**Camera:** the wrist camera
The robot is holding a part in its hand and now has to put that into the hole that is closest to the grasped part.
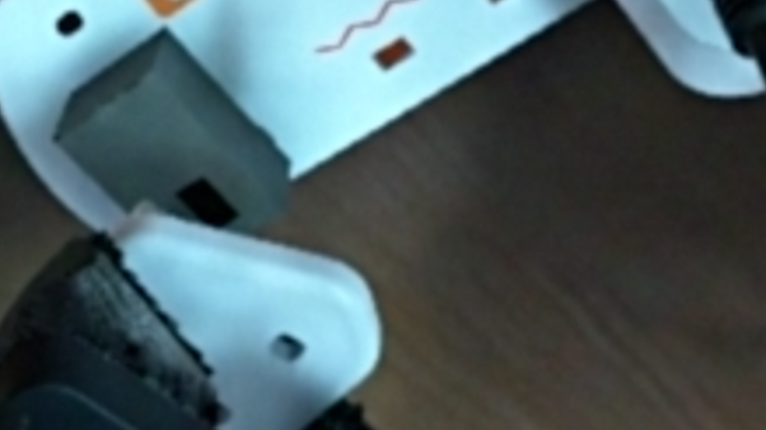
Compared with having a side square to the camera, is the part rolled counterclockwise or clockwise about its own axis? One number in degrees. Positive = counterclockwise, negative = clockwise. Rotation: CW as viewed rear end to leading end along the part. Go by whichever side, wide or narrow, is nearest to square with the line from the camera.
-23
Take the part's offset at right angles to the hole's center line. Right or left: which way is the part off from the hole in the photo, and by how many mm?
Left, 8.1 mm
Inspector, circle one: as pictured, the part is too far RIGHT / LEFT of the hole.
Left
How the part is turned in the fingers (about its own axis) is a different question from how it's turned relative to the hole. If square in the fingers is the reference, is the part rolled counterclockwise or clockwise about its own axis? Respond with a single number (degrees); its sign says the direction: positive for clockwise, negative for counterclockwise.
-5
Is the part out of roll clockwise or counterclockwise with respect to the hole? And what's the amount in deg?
counterclockwise, 15°
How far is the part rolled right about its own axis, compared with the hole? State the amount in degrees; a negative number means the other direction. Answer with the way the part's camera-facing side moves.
-15
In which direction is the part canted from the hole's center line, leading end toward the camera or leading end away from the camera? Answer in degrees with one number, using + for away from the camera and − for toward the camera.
1
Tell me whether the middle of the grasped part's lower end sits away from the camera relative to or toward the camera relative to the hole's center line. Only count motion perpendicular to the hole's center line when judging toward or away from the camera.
toward
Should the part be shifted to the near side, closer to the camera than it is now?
No
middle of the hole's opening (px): (207, 204)
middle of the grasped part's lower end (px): (158, 213)
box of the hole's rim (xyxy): [174, 175, 241, 232]
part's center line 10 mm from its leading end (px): (149, 249)
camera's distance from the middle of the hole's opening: 22.8 cm
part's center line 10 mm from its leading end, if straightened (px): (148, 250)
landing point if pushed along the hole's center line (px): (168, 172)
